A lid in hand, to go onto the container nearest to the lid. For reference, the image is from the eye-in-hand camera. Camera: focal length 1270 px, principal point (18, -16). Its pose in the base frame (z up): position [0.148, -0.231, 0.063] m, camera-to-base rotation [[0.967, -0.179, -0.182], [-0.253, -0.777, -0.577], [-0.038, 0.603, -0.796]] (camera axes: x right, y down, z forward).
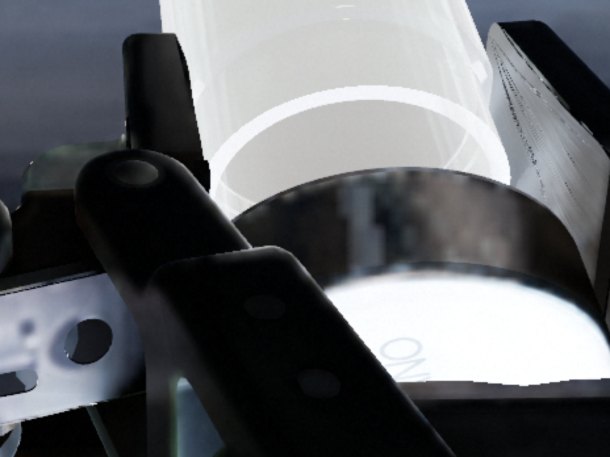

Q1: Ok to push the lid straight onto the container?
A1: No. Tilt the lid's rear end 4° toward the viewer, pivoting on its leading end. Move the lid 3 mm away from the viewer. Then guide it straight on.
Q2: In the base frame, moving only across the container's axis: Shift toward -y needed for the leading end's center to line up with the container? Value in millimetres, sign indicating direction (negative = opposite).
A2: 3
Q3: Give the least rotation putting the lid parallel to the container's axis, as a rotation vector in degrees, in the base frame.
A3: [-4, 0, 0]
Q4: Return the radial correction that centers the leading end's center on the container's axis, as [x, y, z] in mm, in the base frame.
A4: [-0.1, -2.6, 0.0]
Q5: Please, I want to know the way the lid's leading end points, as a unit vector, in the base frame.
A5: [0.00, 0.07, -1.00]
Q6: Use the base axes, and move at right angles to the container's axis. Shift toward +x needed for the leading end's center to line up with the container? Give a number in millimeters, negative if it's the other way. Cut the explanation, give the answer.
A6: 0
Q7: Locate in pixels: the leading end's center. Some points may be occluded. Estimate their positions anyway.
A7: (375, 293)
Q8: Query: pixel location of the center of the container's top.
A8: (351, 200)
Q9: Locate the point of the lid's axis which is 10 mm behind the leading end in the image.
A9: (392, 371)
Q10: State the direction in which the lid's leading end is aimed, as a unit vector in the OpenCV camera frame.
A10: [0.02, -0.65, 0.76]
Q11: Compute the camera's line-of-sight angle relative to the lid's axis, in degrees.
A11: 56
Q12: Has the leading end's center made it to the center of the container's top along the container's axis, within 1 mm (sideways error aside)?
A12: No
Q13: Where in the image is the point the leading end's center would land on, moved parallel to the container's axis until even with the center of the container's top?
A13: (350, 186)
